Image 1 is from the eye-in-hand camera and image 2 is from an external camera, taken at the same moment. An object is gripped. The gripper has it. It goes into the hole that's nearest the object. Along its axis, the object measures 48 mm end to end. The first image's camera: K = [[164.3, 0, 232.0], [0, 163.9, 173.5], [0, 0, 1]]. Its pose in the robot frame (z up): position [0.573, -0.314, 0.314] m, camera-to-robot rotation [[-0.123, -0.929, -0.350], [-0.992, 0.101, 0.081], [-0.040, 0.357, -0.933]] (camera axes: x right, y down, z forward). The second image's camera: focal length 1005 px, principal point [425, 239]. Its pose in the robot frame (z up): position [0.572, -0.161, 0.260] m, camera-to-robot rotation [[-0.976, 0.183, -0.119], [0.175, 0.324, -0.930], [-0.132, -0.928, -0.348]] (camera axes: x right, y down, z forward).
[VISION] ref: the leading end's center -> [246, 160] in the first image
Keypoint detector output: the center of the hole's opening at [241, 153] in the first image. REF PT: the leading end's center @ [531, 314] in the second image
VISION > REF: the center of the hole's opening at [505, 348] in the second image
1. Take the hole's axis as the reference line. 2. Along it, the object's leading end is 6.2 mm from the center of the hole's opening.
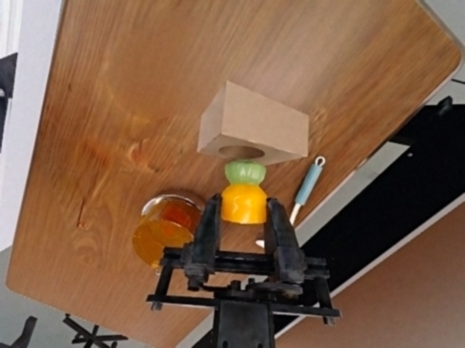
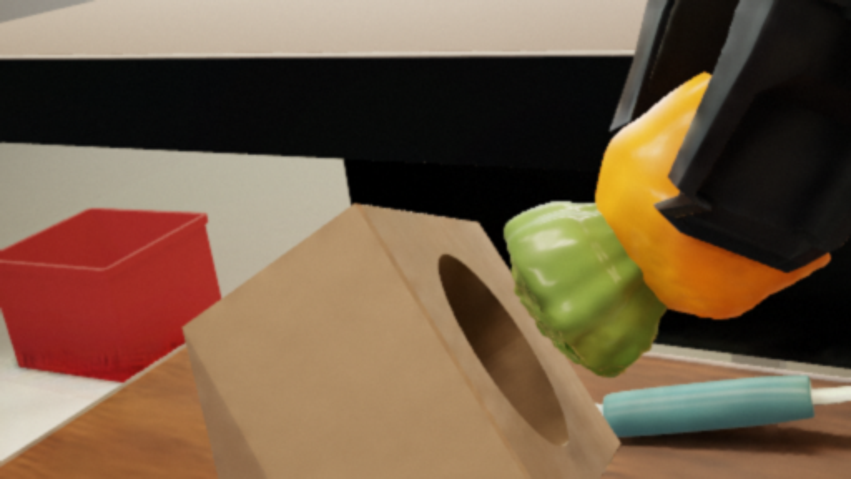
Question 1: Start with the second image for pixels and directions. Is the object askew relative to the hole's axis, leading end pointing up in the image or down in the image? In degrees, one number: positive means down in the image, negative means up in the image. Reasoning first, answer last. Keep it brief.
Leading end at [531, 314]
20 mm back along its center line: [631, 254]
If it were straight, that would be at [629, 251]
The difference has a component of 3.6 px down in the image
At about 5.97 px/mm, that's 3.6 / 5.97 = 0.6 mm
Its rear end leans asin(0.6 / 20) = 2° that way, so its leading end points up in the image
Answer: -2
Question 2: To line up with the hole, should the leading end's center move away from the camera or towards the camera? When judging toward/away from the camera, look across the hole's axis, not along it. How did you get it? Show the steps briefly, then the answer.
The second image: leading end at [531, 314], hole at [505, 348]
The first image: leading end at [246, 160], hole at [241, 153]
Let g be the gap along the axis, d the offset away from the second image's camera, and s the offset downward in the second image
s ≈ -2.3 mm
In the second image it looks 7.0 mm out along the axis: 0.97 g + 0.23 d = 7.0
In the first image it looks 4.7 mm across the axis (right is positive): 0.9 d - 0.43 s = 4.7
Solving: g = 6.2 mm, d = 4.1 mm
Answer: towards
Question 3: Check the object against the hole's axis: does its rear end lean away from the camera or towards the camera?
away
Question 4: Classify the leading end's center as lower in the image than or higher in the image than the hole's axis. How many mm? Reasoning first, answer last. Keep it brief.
Leading end at [531, 314], hole at [505, 348]
Gap along the axis ≈ 6.2 mm
Pushed straight in, it lands at [502, 333]
Its miss has a component of 13.5 px up in the image
Scale that way ≈ 5.84 px/mm
Offset = 13.5 / 5.84 = 2.3 mm
Answer: higher, 2.3 mm
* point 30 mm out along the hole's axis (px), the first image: [238, 189]
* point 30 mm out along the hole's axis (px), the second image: [655, 251]
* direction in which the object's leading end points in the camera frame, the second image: [-0.82, 0.53, 0.21]
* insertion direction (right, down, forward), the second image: [-0.80, 0.55, 0.23]
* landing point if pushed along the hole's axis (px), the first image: [247, 153]
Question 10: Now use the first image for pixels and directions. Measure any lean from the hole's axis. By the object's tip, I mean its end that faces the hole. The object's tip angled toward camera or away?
toward
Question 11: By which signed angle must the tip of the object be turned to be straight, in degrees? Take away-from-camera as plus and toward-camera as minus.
+2°
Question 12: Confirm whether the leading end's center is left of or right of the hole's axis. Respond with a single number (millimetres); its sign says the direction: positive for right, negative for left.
4.7
